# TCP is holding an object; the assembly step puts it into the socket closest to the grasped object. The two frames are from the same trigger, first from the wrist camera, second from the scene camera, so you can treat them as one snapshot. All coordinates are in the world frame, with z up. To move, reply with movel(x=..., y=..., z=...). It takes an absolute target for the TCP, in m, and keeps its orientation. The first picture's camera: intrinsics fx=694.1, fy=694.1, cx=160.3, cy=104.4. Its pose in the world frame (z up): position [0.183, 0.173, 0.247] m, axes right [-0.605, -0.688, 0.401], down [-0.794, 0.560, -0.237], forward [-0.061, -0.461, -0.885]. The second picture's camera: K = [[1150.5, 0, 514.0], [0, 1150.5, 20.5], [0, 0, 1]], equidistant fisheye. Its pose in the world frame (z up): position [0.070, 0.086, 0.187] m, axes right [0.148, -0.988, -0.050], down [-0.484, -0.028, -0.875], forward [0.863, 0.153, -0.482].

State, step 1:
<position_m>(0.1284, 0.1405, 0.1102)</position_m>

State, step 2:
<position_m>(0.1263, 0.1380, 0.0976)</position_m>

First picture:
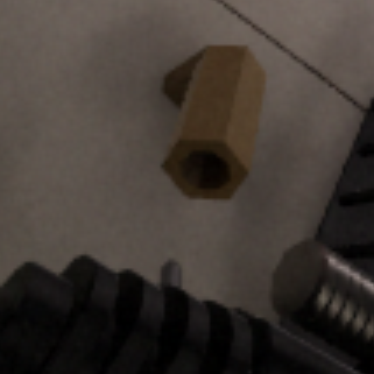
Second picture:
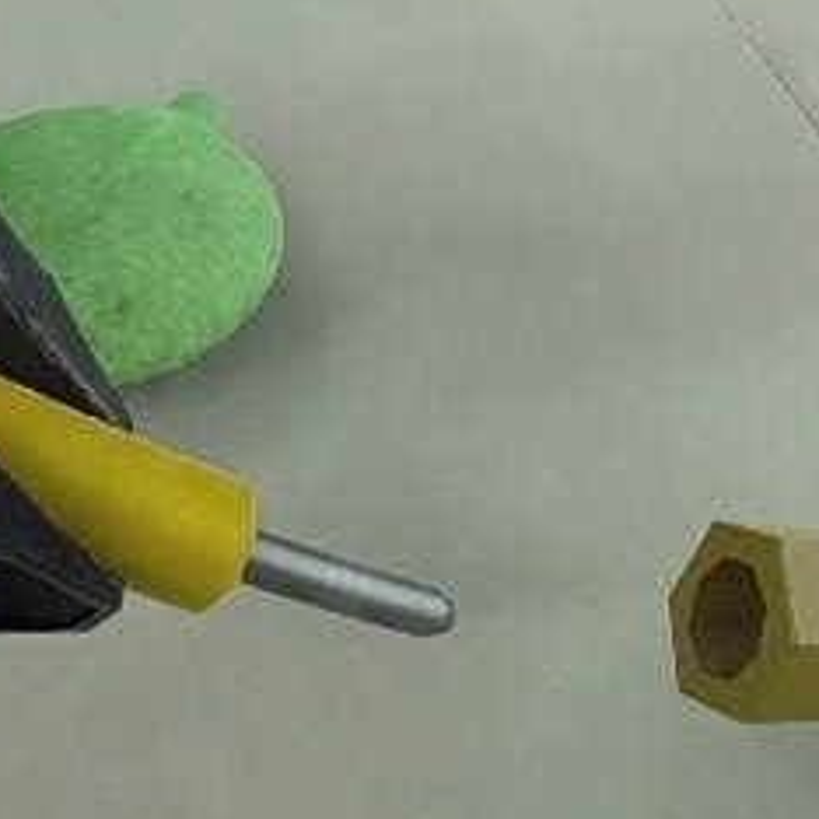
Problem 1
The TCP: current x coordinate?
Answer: 0.1263 m

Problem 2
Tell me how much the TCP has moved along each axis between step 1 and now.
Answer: (-0.0021, -0.0025, -0.0126)
